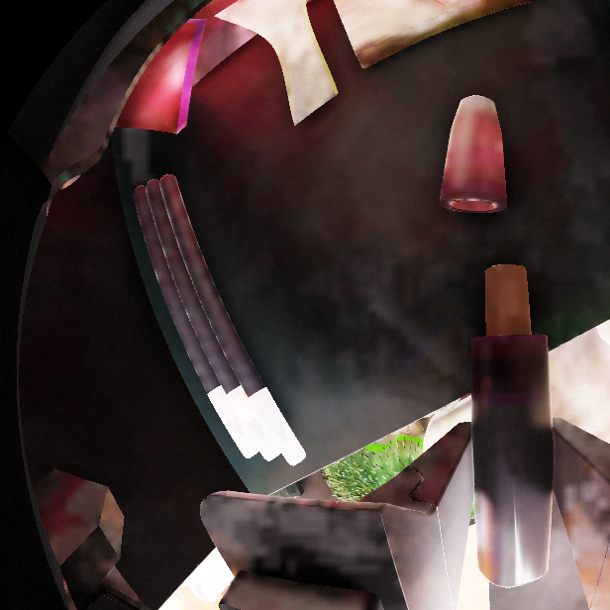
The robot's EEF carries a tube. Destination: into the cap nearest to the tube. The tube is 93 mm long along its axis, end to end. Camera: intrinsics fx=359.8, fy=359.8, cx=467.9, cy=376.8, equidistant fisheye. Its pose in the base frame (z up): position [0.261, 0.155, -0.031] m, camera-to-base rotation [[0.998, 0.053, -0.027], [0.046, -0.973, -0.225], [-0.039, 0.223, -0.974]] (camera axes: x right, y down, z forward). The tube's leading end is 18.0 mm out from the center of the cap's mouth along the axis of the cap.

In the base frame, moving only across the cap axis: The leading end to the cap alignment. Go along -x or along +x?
-x
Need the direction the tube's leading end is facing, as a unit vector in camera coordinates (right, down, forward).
[-0.05, -1.00, -0.07]
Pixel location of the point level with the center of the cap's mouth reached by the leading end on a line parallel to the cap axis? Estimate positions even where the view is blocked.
(507, 206)
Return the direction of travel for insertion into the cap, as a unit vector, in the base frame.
[0.00, 1.00, 0.00]
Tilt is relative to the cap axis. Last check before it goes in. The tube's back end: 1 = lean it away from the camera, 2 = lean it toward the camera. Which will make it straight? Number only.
1
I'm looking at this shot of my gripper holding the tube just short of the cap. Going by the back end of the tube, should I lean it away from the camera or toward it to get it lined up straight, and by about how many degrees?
Away from the camera, 9°
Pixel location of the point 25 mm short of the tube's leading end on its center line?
(509, 357)
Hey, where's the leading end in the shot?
(505, 268)
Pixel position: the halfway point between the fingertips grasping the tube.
(504, 436)
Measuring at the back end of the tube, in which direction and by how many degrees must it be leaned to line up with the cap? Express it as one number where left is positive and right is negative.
+6°
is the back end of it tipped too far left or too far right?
right
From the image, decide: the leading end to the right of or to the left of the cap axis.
Right
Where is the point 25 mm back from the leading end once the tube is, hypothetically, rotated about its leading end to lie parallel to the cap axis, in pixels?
(500, 355)
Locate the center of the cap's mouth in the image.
(473, 206)
